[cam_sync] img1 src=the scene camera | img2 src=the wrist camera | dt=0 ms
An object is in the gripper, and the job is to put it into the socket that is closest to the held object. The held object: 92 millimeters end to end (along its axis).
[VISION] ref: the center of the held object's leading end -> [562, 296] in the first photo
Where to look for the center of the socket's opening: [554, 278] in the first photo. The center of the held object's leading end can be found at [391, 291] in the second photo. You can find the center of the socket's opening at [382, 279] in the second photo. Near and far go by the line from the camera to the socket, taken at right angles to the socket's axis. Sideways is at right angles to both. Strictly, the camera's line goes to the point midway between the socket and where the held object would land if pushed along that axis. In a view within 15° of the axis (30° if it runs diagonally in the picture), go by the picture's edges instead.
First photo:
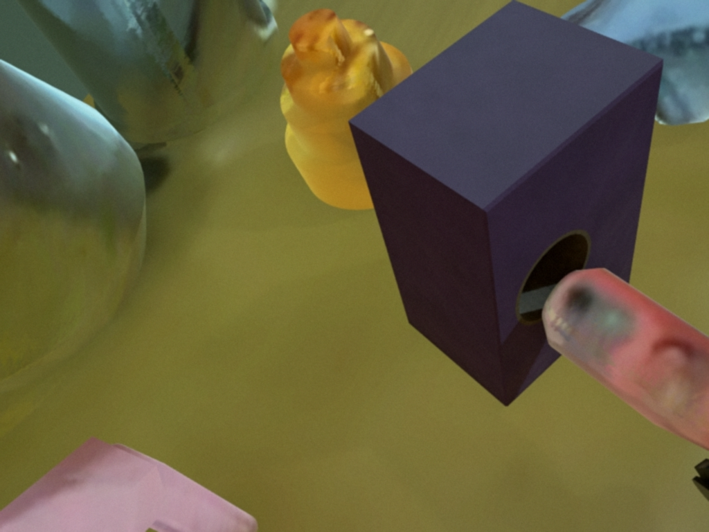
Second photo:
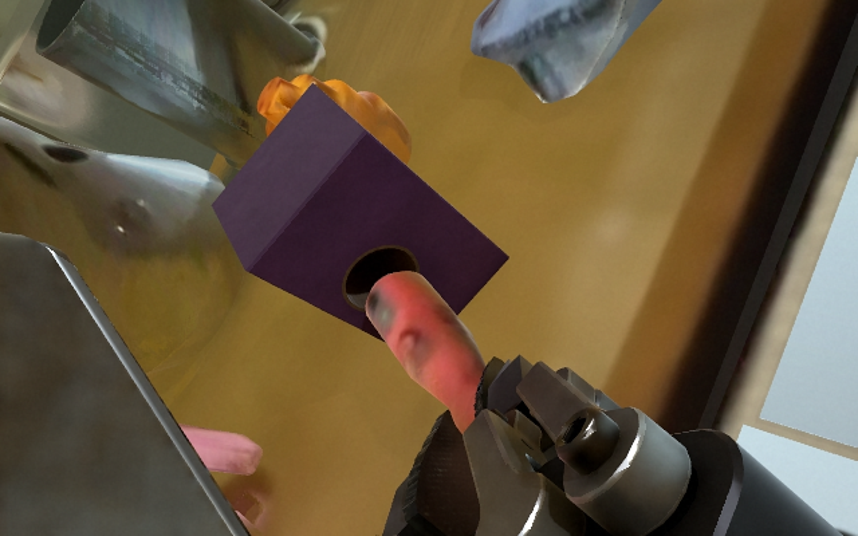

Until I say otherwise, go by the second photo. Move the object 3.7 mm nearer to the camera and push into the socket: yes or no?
Yes. It's already straight, so go ahead.
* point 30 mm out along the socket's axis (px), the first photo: [667, 354]
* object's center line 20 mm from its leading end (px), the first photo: [634, 348]
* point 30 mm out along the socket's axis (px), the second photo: [427, 335]
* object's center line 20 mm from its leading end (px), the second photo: [420, 329]
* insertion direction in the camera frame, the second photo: [-0.49, -0.53, 0.69]
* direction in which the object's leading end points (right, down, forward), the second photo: [-0.48, -0.55, 0.69]
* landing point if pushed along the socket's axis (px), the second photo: [387, 285]
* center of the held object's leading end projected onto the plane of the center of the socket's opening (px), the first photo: [552, 289]
